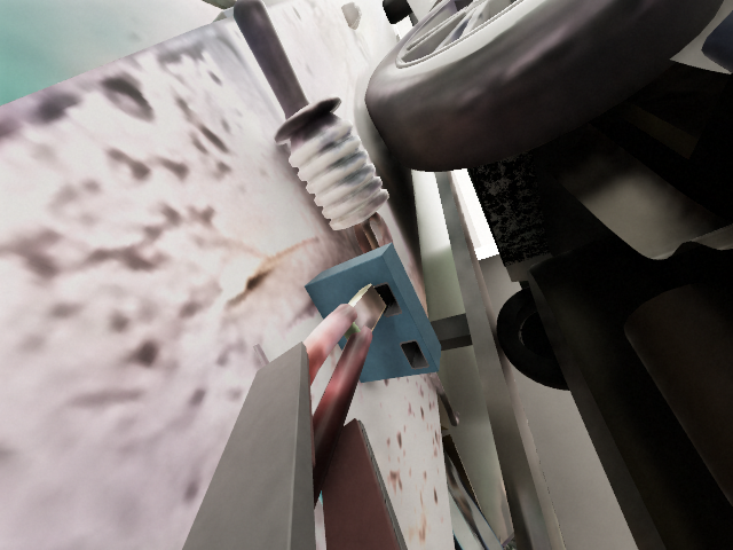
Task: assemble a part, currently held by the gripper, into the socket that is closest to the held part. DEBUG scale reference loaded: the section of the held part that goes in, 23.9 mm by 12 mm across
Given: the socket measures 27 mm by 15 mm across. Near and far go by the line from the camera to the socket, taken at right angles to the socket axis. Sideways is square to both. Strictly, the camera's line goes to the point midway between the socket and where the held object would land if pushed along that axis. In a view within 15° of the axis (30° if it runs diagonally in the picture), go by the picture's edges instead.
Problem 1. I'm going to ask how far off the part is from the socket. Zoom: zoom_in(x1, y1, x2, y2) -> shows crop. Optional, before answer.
zoom_in(300, 240, 440, 380)
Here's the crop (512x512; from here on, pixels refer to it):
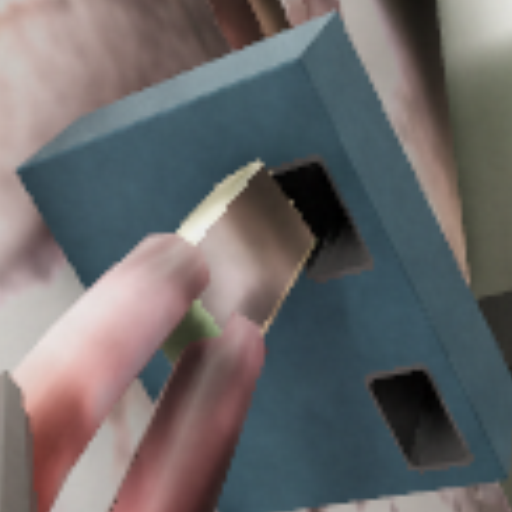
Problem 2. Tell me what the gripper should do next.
Swing the part's tail end 2° to the left and 3° away from the viewer, pivoting on its leading end. Turn it 11° clockwise, as seen from its tail end. Move the part 0.0107 m to the right and 0.0030 m away from the viewer. Then guide it straight in.
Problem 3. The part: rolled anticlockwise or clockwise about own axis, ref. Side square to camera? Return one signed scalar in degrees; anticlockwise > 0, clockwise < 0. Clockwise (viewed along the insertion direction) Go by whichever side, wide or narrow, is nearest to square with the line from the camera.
-28
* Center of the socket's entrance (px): (315, 220)
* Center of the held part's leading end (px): (267, 206)
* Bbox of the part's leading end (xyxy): [222, 159, 311, 251]
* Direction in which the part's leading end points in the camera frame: [0.26, -0.37, 0.89]
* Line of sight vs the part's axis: 30°
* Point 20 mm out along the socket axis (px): (291, 267)
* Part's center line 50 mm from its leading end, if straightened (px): (180, 345)
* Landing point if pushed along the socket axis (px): (279, 187)
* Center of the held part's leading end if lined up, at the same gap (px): (305, 241)
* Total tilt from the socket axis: 4°
